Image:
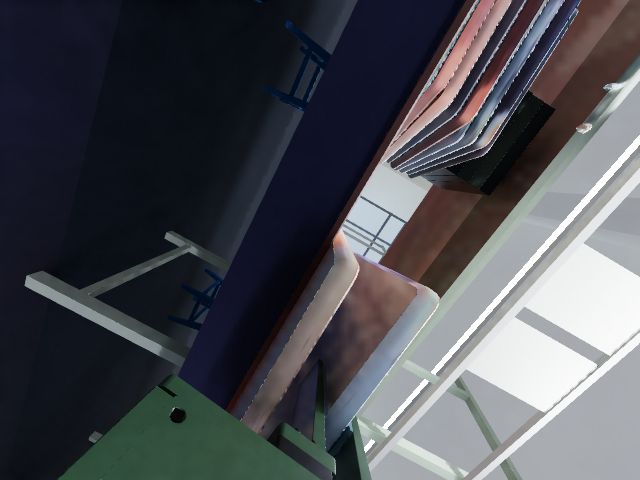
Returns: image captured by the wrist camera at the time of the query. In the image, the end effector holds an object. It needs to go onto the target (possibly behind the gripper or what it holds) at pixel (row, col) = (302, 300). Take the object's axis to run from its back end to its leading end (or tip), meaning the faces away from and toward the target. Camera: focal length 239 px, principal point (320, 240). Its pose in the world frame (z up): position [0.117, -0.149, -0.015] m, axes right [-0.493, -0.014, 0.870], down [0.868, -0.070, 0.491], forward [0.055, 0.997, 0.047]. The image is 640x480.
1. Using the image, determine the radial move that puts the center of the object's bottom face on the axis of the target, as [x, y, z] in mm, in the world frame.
[-11.6, -5.2, 0.0]
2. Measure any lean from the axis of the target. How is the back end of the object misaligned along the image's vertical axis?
Tilted down
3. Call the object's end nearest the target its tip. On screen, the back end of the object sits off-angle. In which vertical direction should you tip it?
Up
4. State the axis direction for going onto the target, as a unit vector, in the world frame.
[0.00, 0.00, -1.00]
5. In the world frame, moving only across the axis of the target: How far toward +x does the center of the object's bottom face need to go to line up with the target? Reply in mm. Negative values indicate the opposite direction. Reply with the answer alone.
-11.6
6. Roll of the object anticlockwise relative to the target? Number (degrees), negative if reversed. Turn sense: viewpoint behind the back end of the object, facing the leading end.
-8
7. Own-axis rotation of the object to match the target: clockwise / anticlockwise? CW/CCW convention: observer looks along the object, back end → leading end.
anticlockwise
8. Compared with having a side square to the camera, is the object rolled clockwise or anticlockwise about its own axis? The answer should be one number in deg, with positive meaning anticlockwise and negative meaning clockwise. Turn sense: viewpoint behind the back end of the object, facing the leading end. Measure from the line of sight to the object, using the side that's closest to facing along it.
16
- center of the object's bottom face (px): (319, 322)
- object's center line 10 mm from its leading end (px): (326, 327)
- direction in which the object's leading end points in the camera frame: [-0.80, -0.60, -0.02]
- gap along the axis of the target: 29.8 mm
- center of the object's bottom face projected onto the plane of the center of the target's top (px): (296, 309)
